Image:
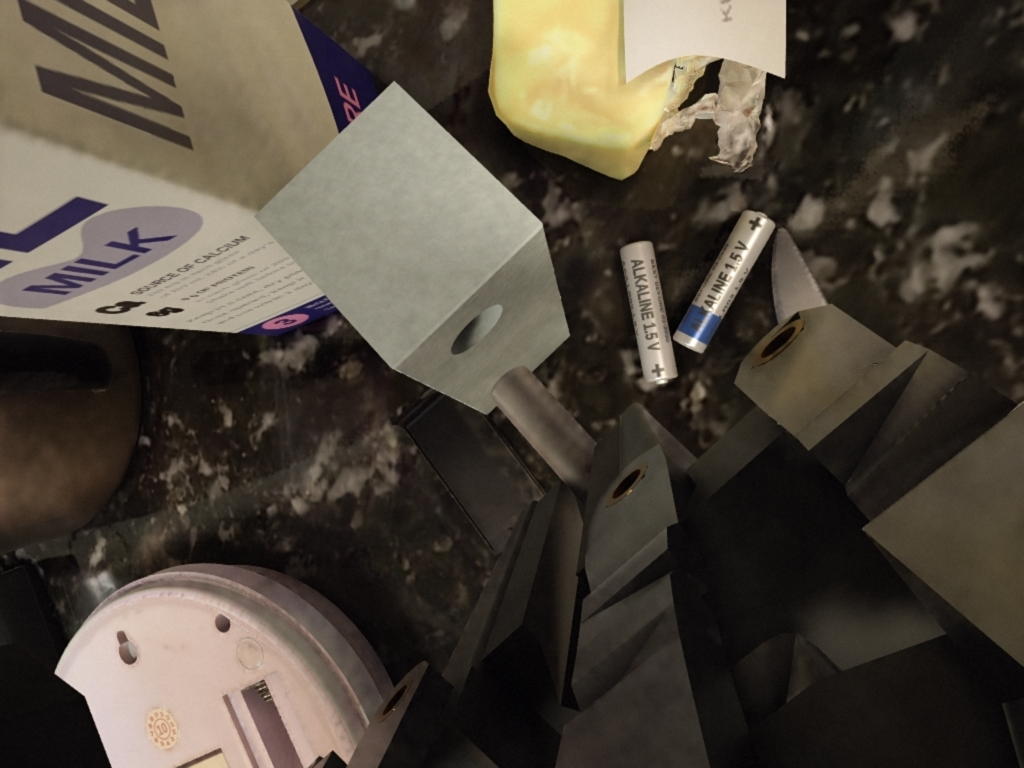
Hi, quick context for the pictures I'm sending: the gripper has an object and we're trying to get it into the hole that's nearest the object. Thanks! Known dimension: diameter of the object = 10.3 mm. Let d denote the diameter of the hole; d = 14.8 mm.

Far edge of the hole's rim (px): [483, 337]
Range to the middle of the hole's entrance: 13.6 cm
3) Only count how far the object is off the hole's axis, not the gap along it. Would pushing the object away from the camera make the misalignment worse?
Yes
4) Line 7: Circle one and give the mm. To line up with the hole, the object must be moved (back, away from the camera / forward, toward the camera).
Forward, toward the camera, 2.8 mm
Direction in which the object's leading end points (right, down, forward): [-0.64, -0.71, 0.30]
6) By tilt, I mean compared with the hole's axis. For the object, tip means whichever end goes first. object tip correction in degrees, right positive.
-2
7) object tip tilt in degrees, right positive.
2
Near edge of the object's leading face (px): [501, 374]
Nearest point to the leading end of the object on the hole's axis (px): [514, 368]
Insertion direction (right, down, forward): [-0.68, -0.71, 0.20]
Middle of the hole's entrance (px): [477, 330]
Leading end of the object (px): [506, 380]
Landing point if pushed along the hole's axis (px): [470, 341]
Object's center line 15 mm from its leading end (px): [552, 431]
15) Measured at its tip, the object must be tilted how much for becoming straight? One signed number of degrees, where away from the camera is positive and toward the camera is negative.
-6°
